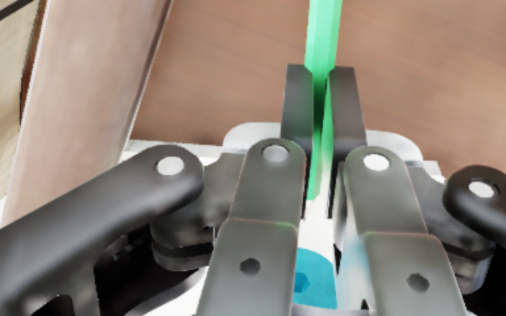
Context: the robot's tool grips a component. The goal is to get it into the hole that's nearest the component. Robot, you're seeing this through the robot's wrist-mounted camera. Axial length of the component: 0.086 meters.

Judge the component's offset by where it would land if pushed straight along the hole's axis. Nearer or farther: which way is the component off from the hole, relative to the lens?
Farther
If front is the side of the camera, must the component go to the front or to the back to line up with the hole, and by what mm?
To the front, 1.7 mm.
